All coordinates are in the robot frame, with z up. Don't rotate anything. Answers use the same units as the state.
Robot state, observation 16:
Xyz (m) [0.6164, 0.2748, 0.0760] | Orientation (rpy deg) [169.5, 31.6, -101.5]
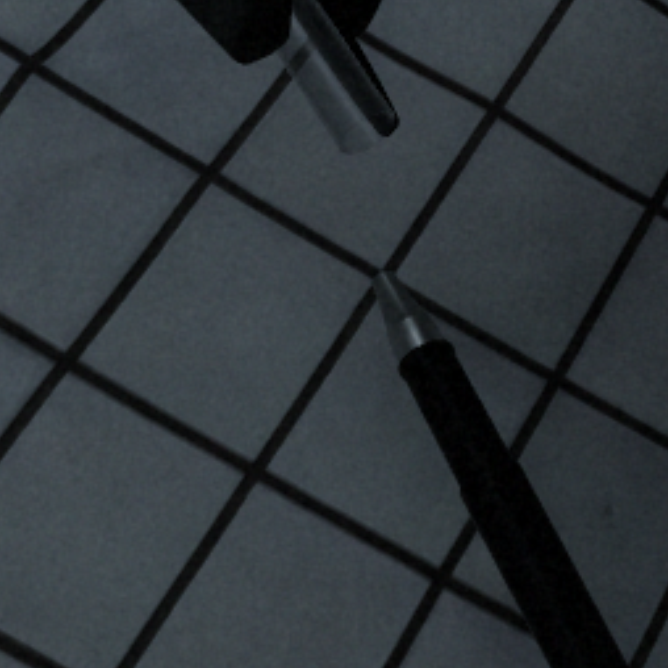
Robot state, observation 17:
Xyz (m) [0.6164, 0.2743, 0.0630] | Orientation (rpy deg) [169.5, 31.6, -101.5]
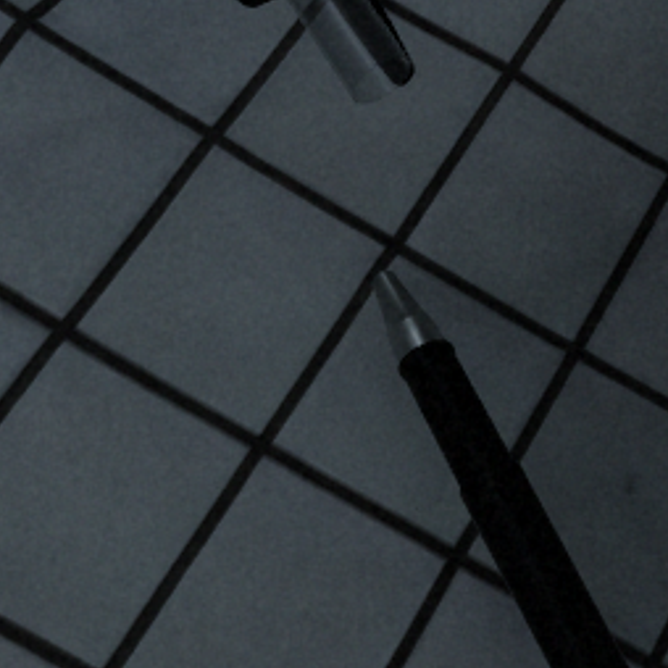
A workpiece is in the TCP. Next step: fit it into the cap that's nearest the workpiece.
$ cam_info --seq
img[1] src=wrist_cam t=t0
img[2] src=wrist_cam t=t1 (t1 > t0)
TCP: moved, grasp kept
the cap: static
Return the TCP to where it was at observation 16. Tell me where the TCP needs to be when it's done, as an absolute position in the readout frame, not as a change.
[0.6164, 0.2748, 0.0760]
